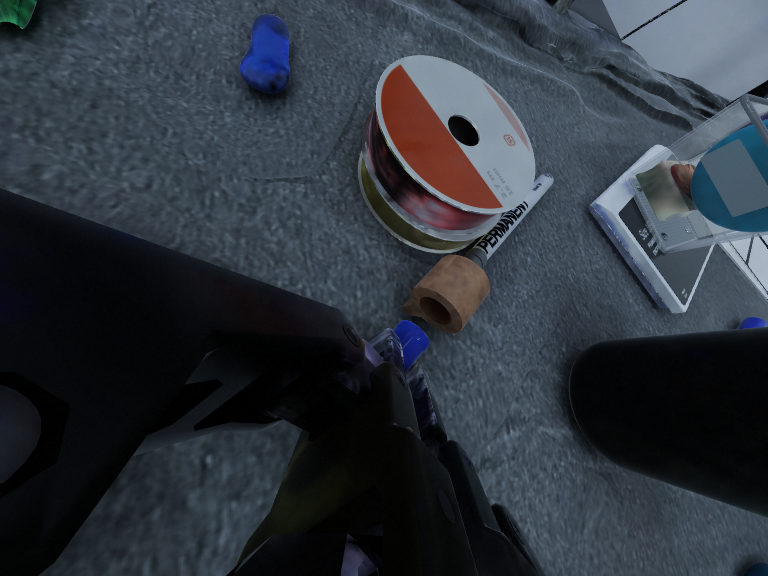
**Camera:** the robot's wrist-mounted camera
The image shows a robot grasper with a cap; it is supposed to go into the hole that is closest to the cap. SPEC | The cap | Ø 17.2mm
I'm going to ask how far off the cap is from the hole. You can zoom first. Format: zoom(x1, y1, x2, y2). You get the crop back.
zoom(370, 270, 470, 370)
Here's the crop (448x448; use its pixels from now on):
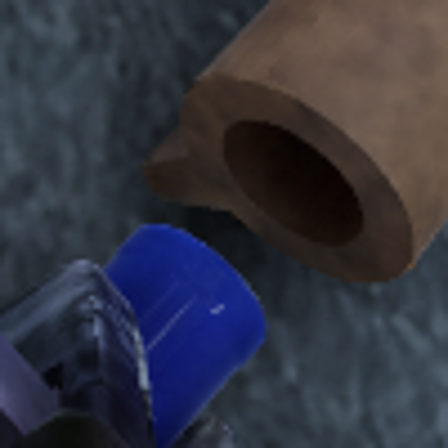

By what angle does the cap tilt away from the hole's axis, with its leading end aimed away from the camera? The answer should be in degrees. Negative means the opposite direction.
0.3

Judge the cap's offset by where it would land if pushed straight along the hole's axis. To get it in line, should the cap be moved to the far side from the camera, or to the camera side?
To the camera side, 2 mm.

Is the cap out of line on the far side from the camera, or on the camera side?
On the far side from the camera, 2 mm.

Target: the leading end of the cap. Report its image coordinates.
[202, 280]

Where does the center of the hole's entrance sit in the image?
[289, 183]

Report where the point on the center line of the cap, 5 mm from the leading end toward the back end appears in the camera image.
[172, 314]

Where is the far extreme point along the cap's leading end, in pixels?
[182, 304]

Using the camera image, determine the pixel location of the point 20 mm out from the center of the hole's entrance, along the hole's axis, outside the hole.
[177, 316]

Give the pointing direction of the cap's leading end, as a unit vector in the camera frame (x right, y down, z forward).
[0.66, -0.62, 0.42]

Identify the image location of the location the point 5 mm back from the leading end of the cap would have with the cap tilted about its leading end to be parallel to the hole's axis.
[173, 315]

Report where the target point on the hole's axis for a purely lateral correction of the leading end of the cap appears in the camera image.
[209, 278]

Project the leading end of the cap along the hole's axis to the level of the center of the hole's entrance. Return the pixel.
[282, 187]
